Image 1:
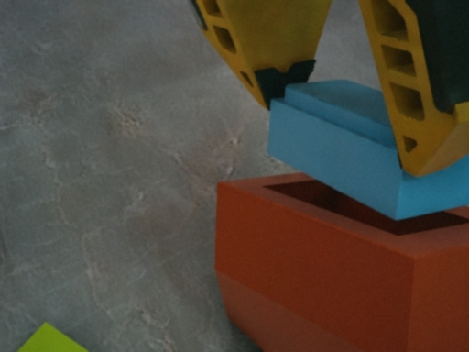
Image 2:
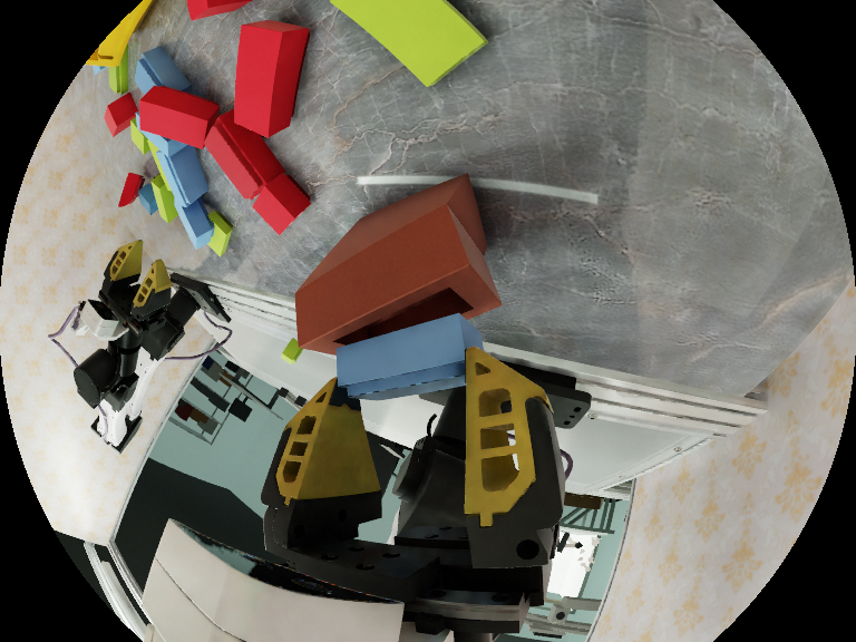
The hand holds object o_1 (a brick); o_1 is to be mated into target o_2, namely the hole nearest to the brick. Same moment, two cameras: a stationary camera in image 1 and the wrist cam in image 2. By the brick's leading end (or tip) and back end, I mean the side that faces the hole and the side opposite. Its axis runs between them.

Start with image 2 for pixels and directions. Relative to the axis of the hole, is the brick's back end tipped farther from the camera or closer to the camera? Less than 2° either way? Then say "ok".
ok
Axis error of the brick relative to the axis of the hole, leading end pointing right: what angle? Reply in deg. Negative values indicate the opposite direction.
7
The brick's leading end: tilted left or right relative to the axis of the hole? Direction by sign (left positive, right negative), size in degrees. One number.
-7
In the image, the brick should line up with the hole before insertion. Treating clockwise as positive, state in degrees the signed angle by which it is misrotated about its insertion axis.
+2°
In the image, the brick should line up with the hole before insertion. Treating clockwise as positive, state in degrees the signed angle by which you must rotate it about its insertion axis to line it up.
-2°
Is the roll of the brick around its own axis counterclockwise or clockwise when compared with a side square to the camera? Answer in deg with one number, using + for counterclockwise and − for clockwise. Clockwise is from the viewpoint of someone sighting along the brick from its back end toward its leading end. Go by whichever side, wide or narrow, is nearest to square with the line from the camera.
27
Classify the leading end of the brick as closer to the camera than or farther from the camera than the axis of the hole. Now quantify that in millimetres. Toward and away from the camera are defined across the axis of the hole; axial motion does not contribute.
0 mm
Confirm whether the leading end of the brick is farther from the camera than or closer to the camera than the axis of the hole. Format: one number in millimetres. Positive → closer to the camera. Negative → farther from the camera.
0
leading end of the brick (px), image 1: [364, 176]
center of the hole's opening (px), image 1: [361, 202]
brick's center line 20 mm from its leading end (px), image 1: [371, 115]
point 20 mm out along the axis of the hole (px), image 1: [366, 140]
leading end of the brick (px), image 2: [408, 340]
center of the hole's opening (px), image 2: [403, 325]
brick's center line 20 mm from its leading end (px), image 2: [412, 381]
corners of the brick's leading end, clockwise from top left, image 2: [335, 348], [459, 312], [480, 332], [373, 359]
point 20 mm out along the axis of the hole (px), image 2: [412, 364]
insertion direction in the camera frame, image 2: [-0.24, -0.90, 0.36]
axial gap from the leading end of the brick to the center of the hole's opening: 8 mm
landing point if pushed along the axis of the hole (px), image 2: [404, 325]
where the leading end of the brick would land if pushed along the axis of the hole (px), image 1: [362, 202]
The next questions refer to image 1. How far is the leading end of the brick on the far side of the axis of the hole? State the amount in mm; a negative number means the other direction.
1
